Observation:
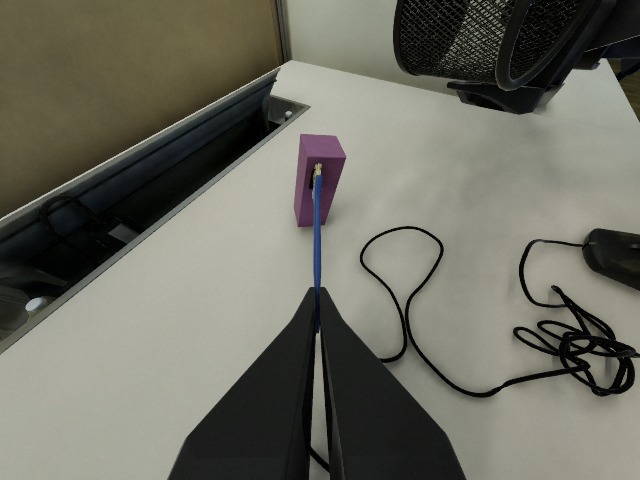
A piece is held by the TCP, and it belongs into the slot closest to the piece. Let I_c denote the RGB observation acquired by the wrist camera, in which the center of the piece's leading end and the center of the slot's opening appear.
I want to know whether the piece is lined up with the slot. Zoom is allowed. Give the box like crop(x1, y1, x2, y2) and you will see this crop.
crop(280, 120, 410, 250)
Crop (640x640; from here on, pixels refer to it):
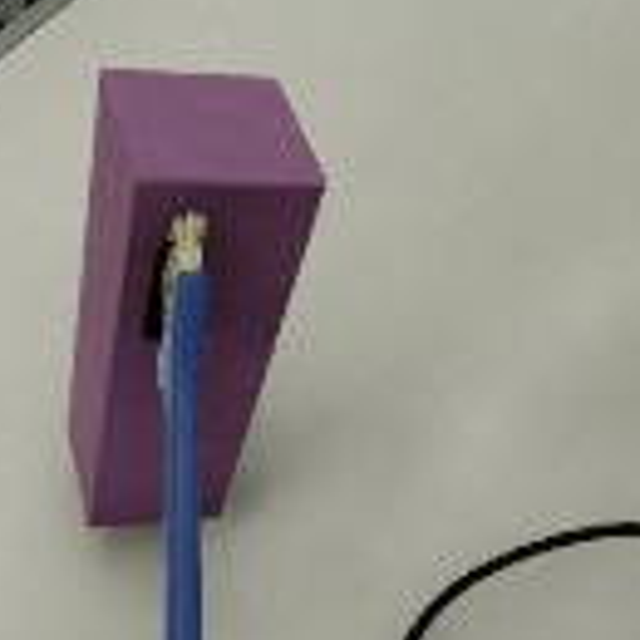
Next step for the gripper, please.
Tilt the piece's tail end 12° right and 4° to the far side, pivoting on its leading end. Move the piece 4 mm left and 8 mm to the far side. Then slide it straight in.
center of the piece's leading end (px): (181, 254)
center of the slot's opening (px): (170, 290)
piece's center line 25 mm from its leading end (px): (182, 359)
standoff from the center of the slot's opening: 1 mm
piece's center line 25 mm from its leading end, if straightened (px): (216, 357)
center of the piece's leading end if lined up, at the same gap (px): (171, 295)
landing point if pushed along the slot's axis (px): (180, 249)
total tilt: 13°
